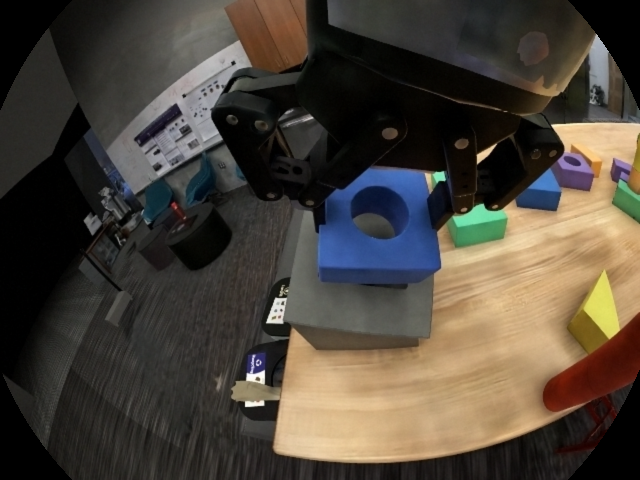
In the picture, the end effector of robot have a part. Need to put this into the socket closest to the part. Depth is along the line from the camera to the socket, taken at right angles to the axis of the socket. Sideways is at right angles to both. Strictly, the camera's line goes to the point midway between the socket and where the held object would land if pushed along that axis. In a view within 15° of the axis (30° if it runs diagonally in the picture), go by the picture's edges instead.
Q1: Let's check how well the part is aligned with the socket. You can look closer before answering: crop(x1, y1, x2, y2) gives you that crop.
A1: crop(250, 170, 450, 370)
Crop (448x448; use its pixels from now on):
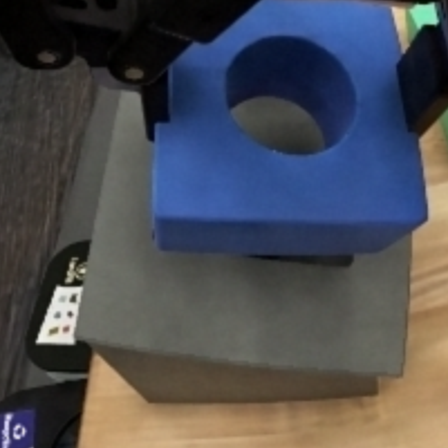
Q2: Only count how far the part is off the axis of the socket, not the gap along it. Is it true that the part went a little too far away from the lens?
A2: No
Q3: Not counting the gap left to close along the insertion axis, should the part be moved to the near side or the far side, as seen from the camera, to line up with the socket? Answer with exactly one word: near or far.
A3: far
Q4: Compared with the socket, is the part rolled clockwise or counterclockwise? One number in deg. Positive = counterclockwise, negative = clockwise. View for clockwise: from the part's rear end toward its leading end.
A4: 6
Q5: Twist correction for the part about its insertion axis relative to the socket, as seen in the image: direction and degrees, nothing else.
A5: clockwise 6°
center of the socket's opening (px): [263, 160]
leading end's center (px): [269, 146]
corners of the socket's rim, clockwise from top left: [179, 63], [357, 89], [353, 269], [150, 243]
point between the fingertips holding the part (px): [279, 126]
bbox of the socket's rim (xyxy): [150, 63, 357, 269]
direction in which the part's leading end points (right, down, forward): [0.03, 0.39, 0.92]
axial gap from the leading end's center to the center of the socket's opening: 25.4 mm
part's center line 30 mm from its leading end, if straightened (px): [286, 108]
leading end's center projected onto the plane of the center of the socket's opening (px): [259, 171]
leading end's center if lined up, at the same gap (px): [274, 135]
